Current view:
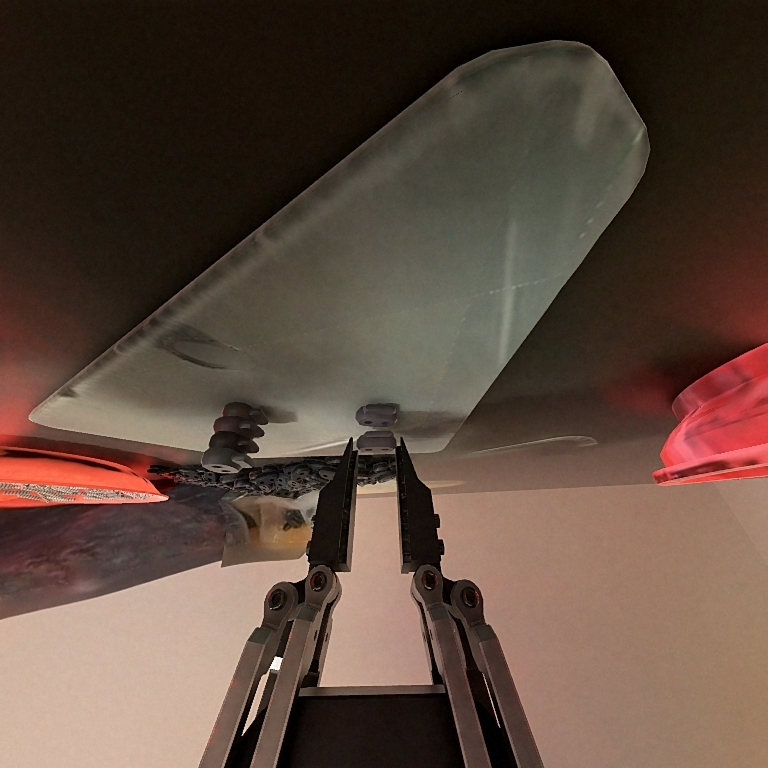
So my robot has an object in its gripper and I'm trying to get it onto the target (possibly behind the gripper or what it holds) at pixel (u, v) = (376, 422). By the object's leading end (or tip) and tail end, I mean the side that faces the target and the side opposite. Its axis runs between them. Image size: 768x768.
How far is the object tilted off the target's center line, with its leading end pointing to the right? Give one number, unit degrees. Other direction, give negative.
1

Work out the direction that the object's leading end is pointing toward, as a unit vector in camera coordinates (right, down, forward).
[-0.01, -0.88, 0.47]

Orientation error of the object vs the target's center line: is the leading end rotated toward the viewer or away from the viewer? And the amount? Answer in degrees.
Toward, 2°

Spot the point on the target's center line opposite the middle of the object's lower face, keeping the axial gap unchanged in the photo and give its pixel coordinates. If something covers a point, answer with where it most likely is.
[376, 428]

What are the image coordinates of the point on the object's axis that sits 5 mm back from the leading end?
[376, 445]

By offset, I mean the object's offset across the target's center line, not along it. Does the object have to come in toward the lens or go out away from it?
in

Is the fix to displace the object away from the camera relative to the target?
No

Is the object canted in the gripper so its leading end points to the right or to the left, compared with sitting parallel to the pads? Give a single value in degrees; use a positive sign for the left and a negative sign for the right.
0

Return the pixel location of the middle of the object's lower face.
[376, 436]

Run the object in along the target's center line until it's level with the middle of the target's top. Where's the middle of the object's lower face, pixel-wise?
[376, 432]

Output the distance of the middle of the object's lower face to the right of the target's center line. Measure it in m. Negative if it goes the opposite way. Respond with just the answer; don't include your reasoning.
0.000

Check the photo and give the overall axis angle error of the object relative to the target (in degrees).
3°
